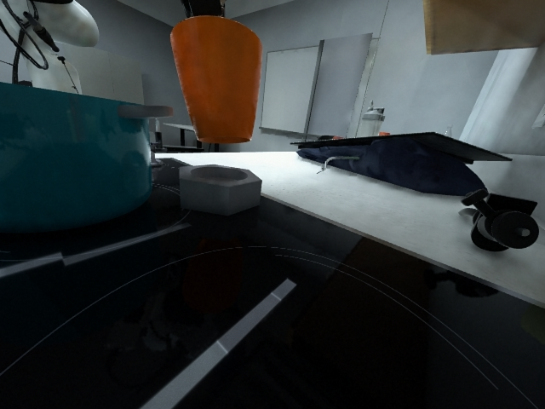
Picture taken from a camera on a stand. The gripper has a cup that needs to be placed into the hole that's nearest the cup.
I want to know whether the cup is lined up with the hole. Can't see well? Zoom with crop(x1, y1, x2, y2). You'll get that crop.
crop(130, 0, 350, 220)
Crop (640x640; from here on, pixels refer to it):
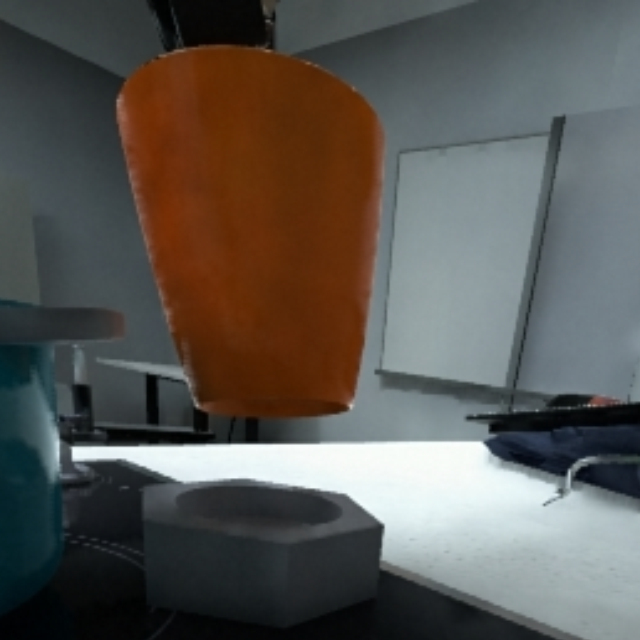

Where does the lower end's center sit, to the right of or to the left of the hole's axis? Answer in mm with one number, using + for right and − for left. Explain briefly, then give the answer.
Lower end at [276, 409], hole at [262, 504]
Gap along the axis ≈ 32.6 mm
Pushed straight in, it lands at [272, 505]
Its miss has a component of 10.4 px right
Scale that way ≈ 2.93 px/mm
Offset = 10.4 / 2.93 = 3.5 mm
So: 3.5

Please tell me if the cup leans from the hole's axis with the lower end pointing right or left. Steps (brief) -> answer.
Lower end at [276, 409]
50 mm back along its center line: [265, 244]
If it were straight, that would be at [283, 236]
The difference has a component of 18.1 px left
At about 3.4 px/mm, that's 18.1 / 3.4 = 5.3 mm
Its rear end leans asin(5.3 / 50) = 6° that way, so its lower end points right
So: Right

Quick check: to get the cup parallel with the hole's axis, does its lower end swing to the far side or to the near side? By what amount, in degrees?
12° to the far side
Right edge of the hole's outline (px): [342, 510]
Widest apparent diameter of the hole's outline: 168 px
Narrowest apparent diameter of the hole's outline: 40 px
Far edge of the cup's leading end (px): [277, 418]
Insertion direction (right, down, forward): [-0.13, 0.92, 0.36]
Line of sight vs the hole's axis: 76°
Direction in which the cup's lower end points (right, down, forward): [0.02, 0.98, 0.19]
